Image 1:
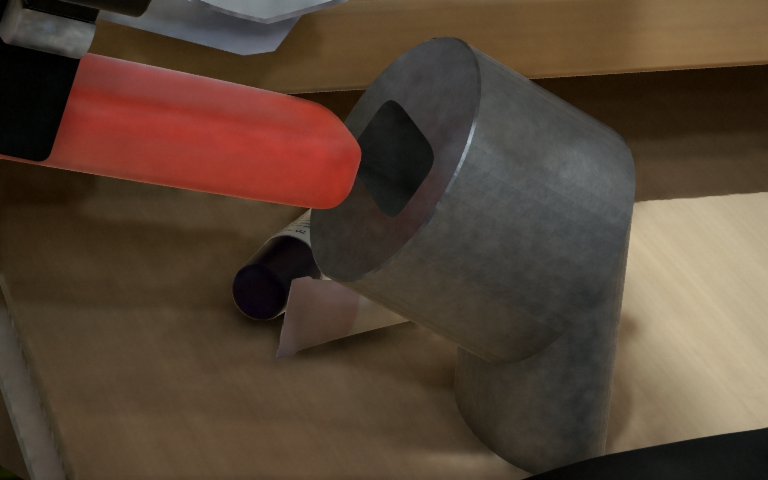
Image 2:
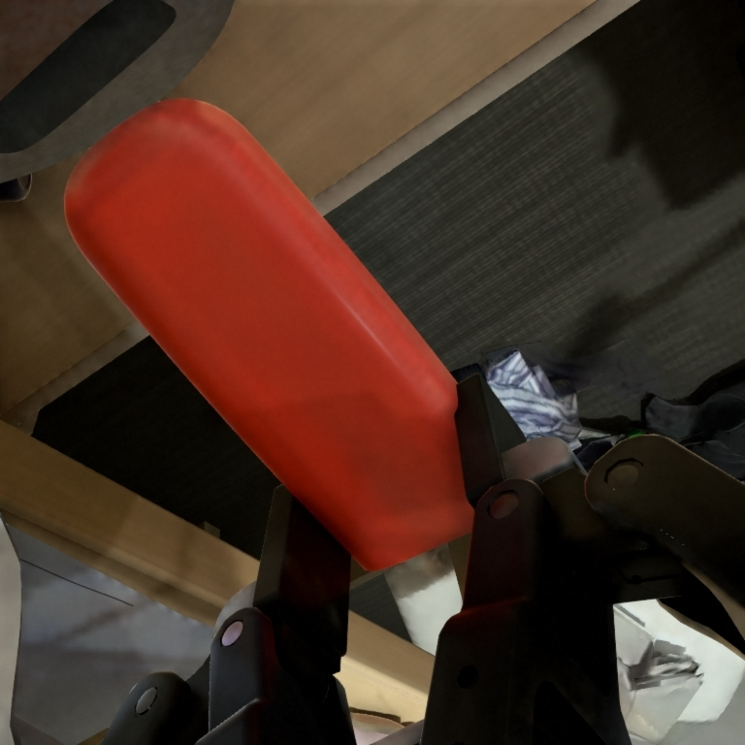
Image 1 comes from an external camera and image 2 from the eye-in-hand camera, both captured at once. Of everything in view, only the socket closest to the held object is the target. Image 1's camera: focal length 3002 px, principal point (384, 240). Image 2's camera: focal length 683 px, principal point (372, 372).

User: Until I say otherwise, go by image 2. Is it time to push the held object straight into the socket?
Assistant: Not yet. Tilt the held object's back end 7° left and 16° toward the camera, pivoting on its leading end. Turn it 2° clockwise, as seen from its back end. Shift the held object 0.9 mm left and 6.0 mm toward the camera. Then slide it straight in.

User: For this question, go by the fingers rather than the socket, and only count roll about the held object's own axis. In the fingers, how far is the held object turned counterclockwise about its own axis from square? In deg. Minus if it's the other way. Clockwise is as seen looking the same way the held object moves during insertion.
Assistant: 3
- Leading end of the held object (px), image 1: (349, 160)
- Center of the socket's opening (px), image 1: (391, 157)
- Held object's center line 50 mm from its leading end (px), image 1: (149, 122)
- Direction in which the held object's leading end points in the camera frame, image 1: [0.91, 0.16, 0.37]
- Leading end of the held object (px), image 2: (111, 131)
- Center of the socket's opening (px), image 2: (70, 80)
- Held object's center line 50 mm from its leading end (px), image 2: (293, 344)
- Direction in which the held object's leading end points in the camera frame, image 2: [-0.57, -0.70, -0.43]
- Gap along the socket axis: 7.7 mm
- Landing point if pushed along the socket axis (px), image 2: (83, 90)
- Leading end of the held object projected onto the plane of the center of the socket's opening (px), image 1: (375, 174)

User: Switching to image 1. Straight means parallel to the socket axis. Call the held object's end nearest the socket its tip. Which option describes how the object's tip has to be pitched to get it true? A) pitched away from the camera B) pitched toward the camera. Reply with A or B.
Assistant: A

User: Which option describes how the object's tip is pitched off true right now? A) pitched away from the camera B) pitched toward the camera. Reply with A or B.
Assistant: B

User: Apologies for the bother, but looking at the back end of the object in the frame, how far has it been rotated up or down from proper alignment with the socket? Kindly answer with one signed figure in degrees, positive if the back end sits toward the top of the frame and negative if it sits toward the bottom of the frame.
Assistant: -17°

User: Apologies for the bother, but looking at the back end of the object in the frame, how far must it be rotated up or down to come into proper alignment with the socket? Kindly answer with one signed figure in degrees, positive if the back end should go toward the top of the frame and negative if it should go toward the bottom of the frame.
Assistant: +17°
